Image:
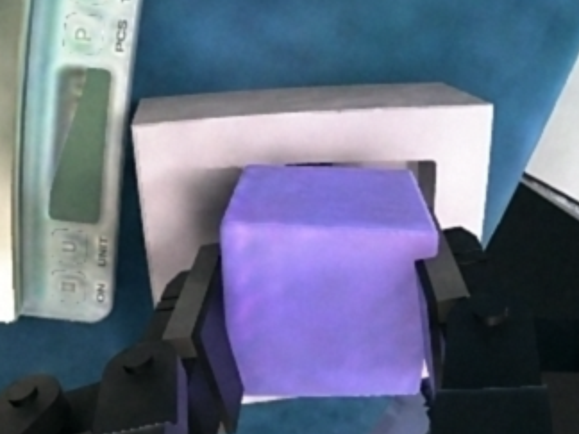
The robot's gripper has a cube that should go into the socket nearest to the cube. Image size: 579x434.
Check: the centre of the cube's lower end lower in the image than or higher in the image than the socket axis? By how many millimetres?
Higher, 1.9 mm

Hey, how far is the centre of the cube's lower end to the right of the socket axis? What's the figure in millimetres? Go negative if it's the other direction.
-9.6

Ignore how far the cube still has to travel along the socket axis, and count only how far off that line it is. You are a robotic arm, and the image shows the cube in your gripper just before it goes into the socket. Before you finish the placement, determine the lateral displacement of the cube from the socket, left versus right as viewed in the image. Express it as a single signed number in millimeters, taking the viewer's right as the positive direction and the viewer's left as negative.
-9.6 mm

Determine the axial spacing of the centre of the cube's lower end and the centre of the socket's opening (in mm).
5.9 mm

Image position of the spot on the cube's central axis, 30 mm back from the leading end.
(328, 306)

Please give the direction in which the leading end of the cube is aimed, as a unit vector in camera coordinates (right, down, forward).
[0.07, -0.40, 0.92]

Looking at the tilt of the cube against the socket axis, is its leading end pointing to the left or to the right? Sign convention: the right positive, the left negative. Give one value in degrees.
+13

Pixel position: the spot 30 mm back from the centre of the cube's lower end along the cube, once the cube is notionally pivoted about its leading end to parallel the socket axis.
(365, 303)

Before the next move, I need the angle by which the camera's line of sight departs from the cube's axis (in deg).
25°

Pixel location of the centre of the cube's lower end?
(327, 237)

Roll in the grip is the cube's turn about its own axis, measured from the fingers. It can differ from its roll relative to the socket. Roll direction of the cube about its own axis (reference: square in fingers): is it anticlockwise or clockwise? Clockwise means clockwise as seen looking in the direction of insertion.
Clockwise

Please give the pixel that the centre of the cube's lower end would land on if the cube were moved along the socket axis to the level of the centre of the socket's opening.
(322, 227)

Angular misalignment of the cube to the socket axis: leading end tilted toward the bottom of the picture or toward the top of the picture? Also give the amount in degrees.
Up, 1°

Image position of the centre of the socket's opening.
(360, 232)
